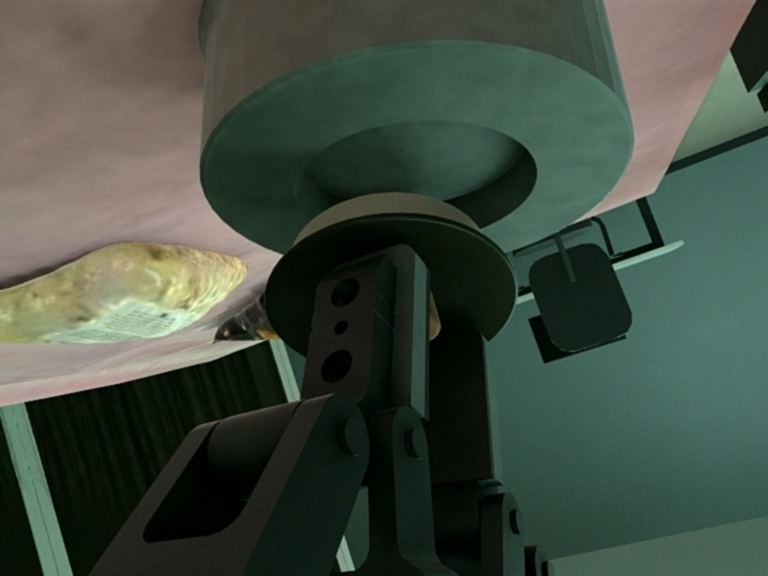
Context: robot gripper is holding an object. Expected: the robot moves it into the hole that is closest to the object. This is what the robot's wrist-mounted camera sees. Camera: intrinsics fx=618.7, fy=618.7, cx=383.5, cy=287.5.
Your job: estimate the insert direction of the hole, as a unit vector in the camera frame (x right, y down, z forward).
[-0.06, -0.93, 0.35]
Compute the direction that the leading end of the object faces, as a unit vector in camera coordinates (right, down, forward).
[-0.05, -0.77, 0.64]
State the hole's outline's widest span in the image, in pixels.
243
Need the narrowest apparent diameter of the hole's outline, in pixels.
121
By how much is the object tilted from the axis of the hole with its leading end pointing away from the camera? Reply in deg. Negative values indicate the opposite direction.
19.2
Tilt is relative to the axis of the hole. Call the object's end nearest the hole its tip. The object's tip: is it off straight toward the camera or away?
Away, by 19.2°.
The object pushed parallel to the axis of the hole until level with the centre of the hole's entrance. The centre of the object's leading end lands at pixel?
(385, 204)
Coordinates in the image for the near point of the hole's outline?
(413, 120)
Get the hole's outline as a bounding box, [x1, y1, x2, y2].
[295, 120, 537, 243]
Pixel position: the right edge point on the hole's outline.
(535, 183)
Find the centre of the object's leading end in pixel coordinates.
(389, 266)
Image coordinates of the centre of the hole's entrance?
(415, 192)
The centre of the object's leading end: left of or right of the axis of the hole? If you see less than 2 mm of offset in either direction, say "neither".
Left
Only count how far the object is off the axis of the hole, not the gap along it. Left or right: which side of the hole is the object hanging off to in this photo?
left
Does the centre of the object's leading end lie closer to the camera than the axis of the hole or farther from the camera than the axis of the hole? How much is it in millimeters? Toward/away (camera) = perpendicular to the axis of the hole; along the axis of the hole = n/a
4.8 mm farther
